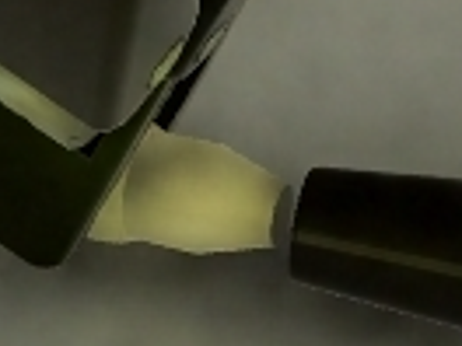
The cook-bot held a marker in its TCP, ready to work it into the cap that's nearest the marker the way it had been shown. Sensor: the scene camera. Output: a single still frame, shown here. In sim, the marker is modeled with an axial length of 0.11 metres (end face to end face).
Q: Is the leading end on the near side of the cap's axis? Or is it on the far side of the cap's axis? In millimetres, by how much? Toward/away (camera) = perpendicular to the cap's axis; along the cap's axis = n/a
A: Hard to tell from this view: probably between 5.0 mm to the near side and 6.0 mm to the far side. A closer look or another angle would help.
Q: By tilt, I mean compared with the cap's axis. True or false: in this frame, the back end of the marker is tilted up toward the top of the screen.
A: True
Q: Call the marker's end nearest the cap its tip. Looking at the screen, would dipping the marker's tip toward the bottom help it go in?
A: No
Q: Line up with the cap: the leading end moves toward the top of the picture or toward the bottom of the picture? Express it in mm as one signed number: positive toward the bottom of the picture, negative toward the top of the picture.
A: 0.6
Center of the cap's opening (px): (307, 224)
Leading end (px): (282, 215)
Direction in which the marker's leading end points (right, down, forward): [0.95, 0.18, -0.26]
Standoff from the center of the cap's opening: 3.4 mm
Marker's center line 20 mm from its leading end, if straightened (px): (134, 189)
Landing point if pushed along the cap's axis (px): (308, 220)
